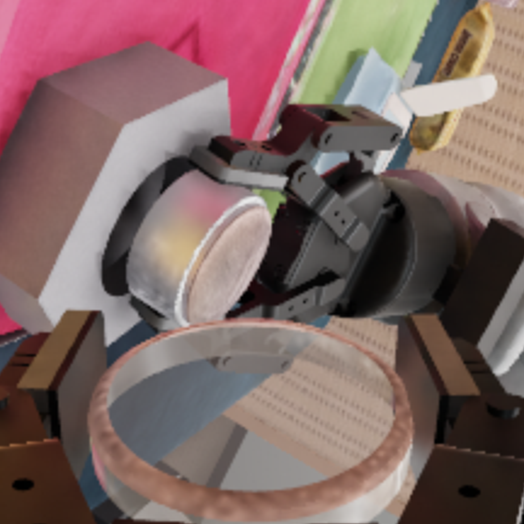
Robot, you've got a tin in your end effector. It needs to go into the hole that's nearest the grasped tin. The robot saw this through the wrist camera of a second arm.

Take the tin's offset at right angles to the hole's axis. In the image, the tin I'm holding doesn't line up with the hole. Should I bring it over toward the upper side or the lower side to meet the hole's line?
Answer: lower
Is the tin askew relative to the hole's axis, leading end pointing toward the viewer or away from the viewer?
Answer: away
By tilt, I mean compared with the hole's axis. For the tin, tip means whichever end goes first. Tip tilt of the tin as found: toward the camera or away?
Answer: As found, the tip is tilted 5° away from the camera.
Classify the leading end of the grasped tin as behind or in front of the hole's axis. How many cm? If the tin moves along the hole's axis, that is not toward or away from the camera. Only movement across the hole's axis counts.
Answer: Unclear from this view: probably between 0.40 cm in front and 0.70 cm behind. I'd look again from closer, or from another side.
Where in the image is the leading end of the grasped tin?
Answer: (175, 233)
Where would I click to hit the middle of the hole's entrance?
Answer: (151, 227)
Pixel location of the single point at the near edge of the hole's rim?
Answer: (121, 210)
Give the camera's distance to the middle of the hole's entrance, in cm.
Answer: 31.8 cm
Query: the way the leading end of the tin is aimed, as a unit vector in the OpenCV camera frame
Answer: [-0.81, -0.43, 0.39]
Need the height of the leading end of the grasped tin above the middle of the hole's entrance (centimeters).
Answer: 0.98 cm
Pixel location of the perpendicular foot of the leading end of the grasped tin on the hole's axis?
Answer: (171, 239)
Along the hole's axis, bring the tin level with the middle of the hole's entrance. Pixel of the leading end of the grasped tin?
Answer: (155, 222)
